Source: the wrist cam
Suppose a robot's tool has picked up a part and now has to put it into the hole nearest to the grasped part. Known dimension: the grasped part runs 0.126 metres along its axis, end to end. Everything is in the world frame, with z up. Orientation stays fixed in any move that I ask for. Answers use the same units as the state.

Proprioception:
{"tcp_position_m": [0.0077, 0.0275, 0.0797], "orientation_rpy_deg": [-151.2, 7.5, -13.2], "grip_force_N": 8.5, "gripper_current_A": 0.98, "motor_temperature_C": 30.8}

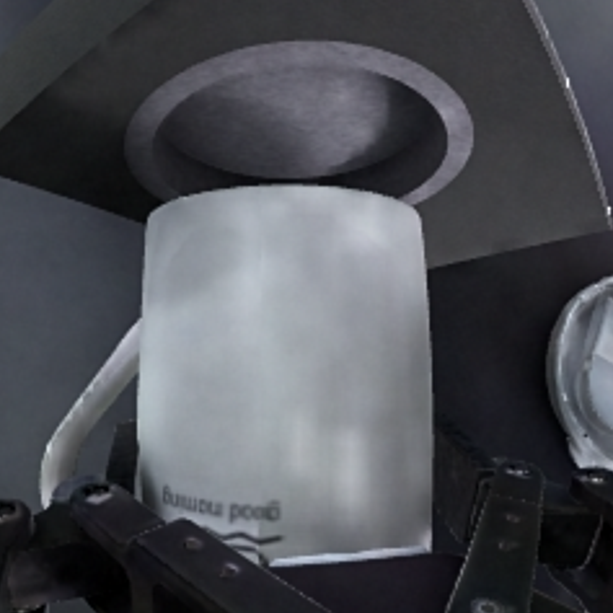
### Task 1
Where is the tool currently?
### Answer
[0.0077, 0.0275, 0.0797]
